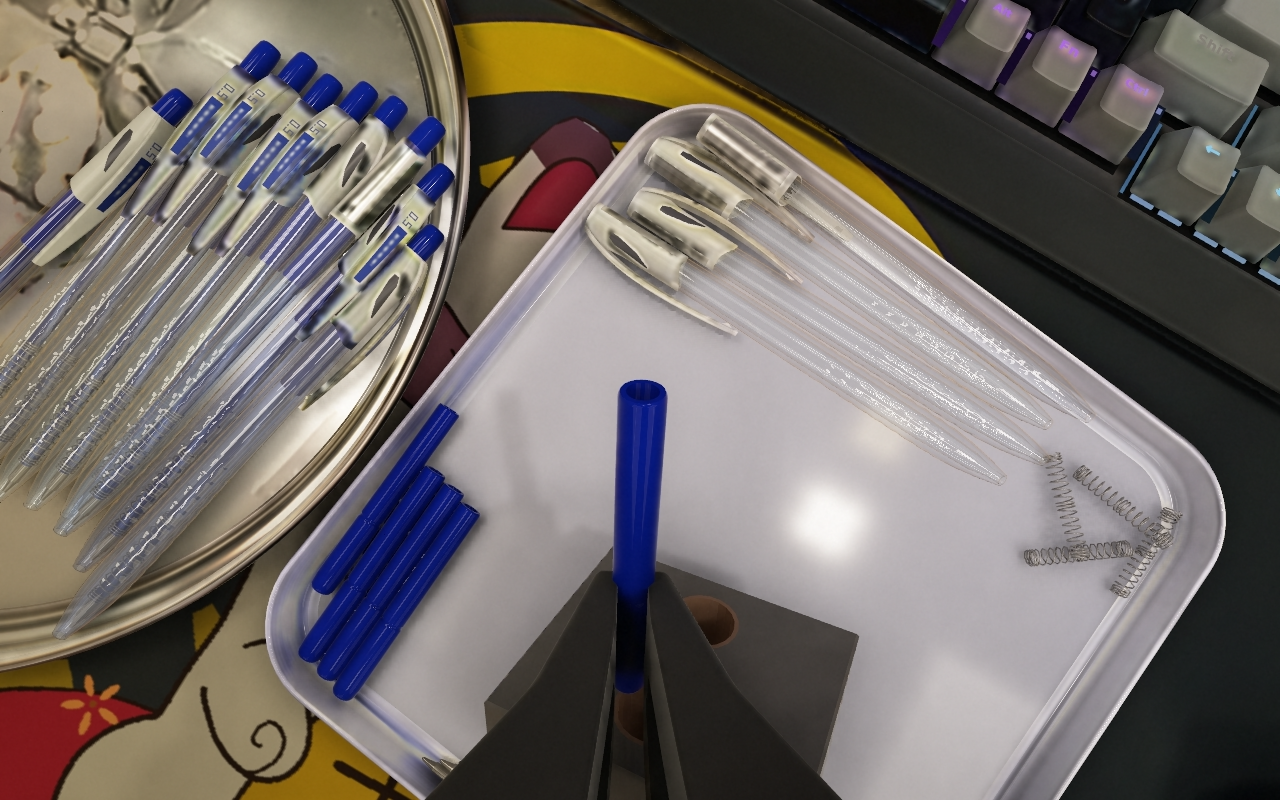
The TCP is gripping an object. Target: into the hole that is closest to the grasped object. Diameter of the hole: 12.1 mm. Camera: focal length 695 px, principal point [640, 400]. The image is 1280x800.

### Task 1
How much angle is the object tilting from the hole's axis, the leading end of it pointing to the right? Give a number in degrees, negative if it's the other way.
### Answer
-0.3

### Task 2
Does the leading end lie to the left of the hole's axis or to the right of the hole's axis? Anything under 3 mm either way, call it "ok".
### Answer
Left

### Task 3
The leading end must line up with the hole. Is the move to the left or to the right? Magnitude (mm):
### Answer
Right, 4.4 mm

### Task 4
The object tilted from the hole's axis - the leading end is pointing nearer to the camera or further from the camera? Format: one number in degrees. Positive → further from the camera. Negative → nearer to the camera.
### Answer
+3.8
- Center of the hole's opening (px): [653, 709]
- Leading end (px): [628, 681]
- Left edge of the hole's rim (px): [617, 707]
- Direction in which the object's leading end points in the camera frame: [-0.04, 0.85, 0.53]
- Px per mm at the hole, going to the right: 5.9
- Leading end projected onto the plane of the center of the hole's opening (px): [627, 708]
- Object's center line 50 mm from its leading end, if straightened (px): [640, 418]
